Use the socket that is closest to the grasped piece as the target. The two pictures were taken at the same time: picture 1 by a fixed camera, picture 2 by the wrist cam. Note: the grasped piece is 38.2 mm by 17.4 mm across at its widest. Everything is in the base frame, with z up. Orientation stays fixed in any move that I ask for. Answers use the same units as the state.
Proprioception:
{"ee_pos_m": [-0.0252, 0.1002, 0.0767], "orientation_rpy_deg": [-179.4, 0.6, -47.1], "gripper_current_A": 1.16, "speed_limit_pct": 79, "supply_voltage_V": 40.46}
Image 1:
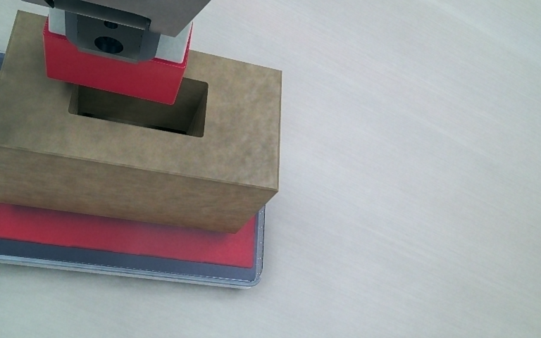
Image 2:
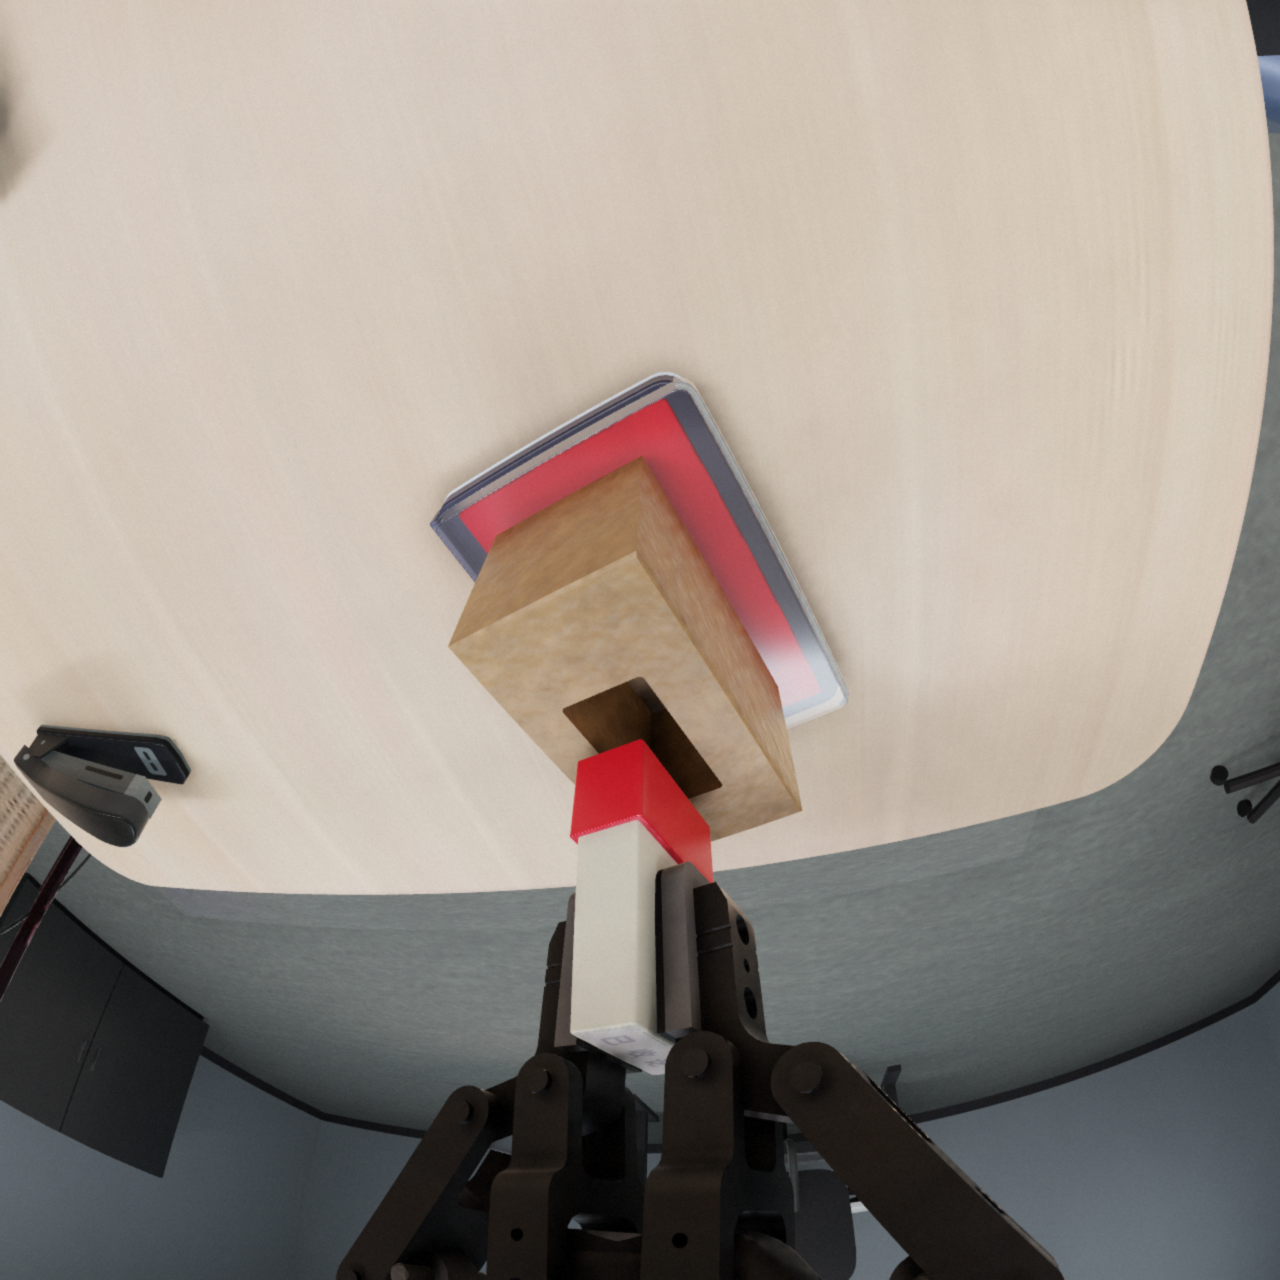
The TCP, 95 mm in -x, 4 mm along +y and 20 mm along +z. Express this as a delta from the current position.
[-0.0950, 0.0040, 0.0200]
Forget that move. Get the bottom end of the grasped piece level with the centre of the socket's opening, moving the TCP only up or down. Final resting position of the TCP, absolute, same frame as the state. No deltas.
[-0.0252, 0.1002, 0.0709]
